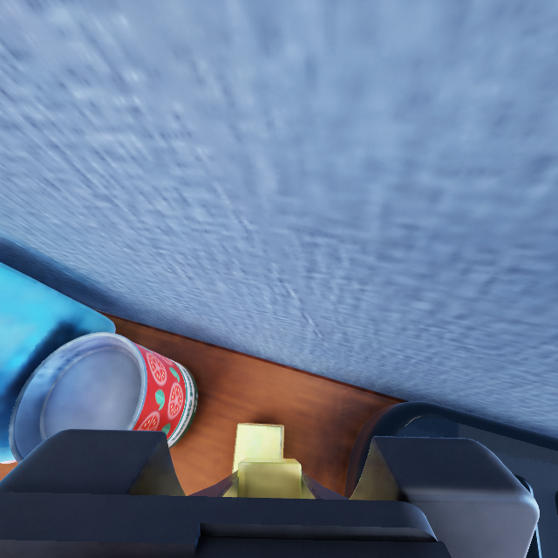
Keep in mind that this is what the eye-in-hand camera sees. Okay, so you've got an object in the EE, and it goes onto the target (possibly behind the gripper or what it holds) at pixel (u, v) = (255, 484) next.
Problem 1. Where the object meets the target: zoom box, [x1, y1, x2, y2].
[160, 328, 390, 558]
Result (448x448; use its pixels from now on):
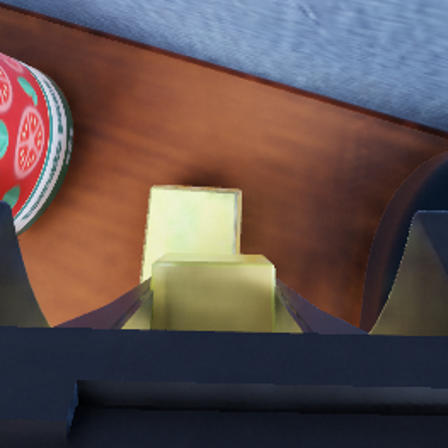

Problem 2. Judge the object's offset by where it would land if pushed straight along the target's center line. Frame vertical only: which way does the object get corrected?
Toward the top

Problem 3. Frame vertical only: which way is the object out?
Toward the bottom

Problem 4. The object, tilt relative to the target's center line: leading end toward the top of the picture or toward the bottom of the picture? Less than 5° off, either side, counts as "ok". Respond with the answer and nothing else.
ok

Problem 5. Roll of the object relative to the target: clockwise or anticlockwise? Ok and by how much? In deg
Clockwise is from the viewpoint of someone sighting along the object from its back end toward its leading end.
Anticlockwise, 3°
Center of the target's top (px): (184, 304)
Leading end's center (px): (213, 322)
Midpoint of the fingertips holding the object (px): (209, 292)
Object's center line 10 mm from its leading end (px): (212, 329)
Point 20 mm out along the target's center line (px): (173, 320)
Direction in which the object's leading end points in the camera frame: [-0.02, 0.52, 0.85]

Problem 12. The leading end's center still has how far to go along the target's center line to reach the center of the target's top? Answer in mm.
Unclear from nearly end-on: roughly 3 to 23 mm. A side view would help.
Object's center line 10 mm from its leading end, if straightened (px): (209, 332)
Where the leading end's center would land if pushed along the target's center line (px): (219, 308)
